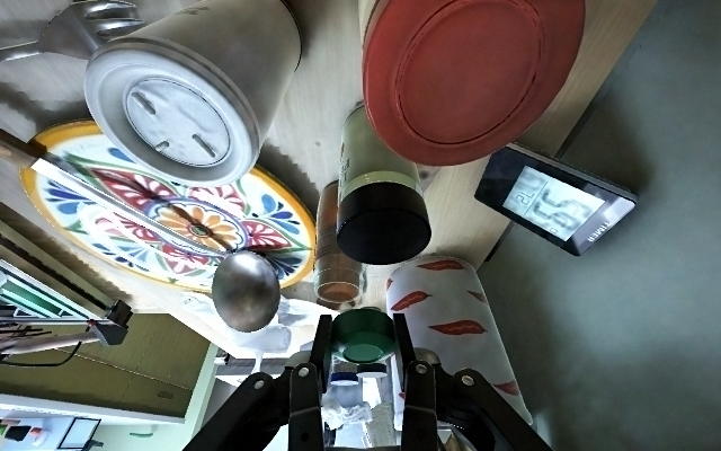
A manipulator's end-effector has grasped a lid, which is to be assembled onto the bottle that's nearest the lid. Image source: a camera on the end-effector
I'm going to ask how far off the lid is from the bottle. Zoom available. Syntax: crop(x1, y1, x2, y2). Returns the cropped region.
crop(270, 200, 450, 380)
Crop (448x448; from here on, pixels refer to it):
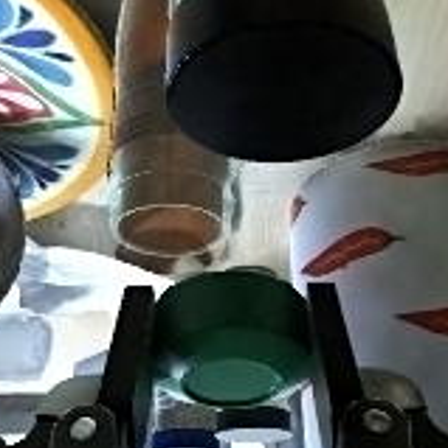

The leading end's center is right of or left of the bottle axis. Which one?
right

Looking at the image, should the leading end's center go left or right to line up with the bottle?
left

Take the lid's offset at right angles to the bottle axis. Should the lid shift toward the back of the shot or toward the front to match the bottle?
Toward the back

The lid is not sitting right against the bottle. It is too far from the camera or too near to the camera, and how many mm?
Too near to the camera, by 6.5 mm.

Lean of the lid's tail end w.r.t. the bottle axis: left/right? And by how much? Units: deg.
0°

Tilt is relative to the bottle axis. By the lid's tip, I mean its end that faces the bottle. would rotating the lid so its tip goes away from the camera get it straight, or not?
no

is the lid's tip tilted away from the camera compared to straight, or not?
yes
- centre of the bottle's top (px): (171, 232)
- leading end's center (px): (230, 316)
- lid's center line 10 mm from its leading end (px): (230, 354)

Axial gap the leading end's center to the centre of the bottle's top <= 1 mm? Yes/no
no
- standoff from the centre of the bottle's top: 26.3 mm
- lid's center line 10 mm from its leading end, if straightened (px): (230, 357)
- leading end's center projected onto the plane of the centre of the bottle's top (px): (228, 222)
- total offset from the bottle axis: 17.6 mm
